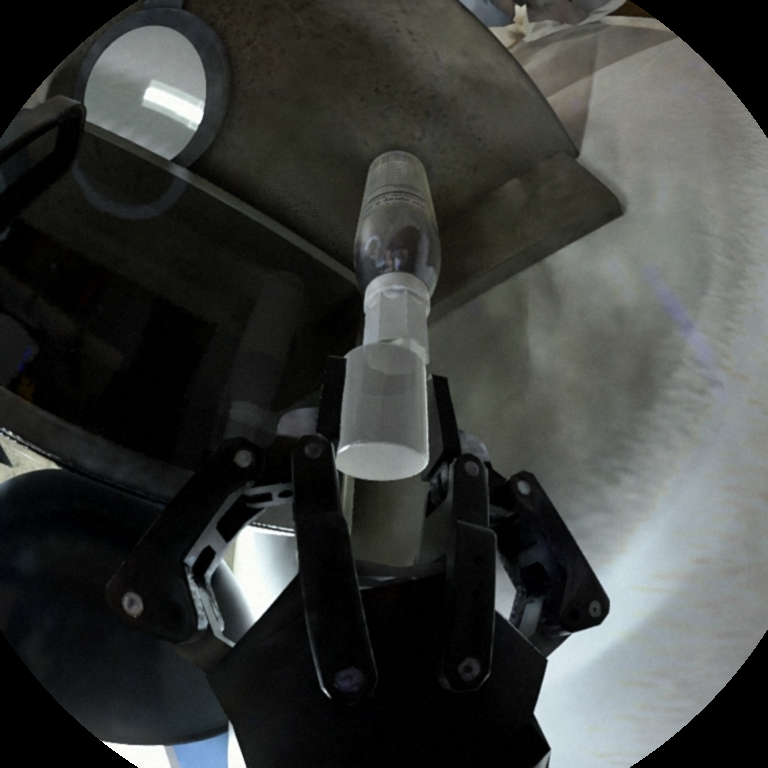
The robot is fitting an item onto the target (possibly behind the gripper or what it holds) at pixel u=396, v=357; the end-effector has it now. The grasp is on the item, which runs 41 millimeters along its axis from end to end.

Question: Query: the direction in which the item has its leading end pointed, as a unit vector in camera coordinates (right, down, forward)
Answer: [0.02, -0.79, 0.61]
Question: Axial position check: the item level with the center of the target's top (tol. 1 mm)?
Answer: No
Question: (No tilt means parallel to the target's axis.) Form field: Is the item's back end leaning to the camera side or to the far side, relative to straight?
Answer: The back end leans 7° to the camera side.
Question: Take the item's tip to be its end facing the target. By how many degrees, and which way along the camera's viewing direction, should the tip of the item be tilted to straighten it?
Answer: 7° toward the camera
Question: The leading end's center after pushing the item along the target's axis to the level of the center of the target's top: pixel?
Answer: [382, 355]
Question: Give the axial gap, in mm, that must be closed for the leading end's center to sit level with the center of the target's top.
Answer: 9.2 mm
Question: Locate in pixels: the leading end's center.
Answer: [382, 372]
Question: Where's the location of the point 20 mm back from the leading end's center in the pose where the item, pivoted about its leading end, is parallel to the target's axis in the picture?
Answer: [380, 416]
